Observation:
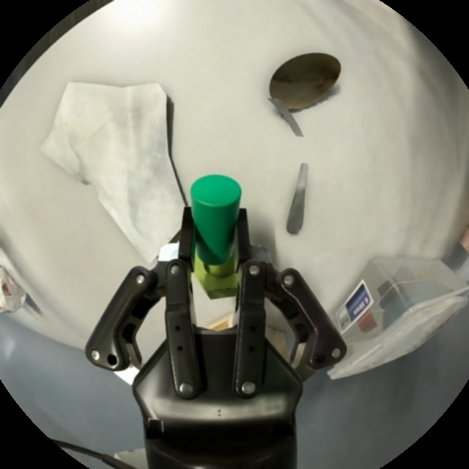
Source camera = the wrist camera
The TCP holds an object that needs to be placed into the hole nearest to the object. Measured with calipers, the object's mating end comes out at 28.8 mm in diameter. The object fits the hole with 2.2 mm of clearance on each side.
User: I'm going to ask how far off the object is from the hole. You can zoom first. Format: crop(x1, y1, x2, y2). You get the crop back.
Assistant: crop(130, 160, 280, 310)
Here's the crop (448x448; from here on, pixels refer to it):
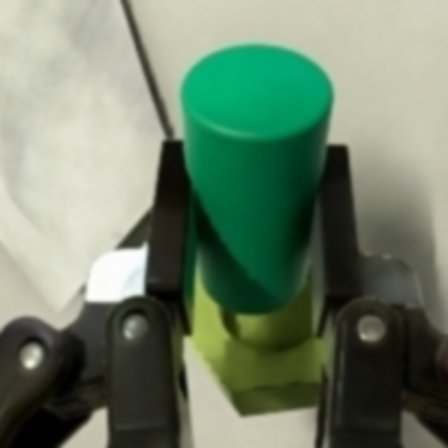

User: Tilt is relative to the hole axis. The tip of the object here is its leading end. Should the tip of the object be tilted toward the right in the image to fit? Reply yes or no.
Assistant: yes

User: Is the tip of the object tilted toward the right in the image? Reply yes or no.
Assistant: no

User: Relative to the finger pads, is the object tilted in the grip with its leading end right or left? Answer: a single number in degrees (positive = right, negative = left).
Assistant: 0

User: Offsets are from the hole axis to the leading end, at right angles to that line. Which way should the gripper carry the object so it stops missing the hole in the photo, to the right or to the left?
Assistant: It should carry it to the right.

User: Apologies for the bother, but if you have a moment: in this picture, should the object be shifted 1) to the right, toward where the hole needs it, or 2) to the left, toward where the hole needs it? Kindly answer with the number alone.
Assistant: 1

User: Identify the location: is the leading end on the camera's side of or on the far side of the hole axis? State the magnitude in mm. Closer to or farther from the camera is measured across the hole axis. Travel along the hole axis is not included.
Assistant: 1 mm to the camera's side

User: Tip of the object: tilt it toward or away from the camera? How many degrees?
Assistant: Away, 4°

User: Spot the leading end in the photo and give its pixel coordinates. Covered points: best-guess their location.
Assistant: [252, 270]

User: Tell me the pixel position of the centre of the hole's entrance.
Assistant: [272, 300]

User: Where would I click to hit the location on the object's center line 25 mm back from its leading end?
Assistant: [253, 210]

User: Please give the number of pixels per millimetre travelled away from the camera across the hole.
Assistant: 3.0

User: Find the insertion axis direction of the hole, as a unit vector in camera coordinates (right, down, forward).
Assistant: [0.00, 0.56, 0.83]

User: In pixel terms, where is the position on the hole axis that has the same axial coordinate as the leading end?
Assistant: [267, 264]

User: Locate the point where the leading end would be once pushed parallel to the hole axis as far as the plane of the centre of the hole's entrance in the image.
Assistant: [259, 306]

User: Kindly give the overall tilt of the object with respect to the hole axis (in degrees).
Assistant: 7
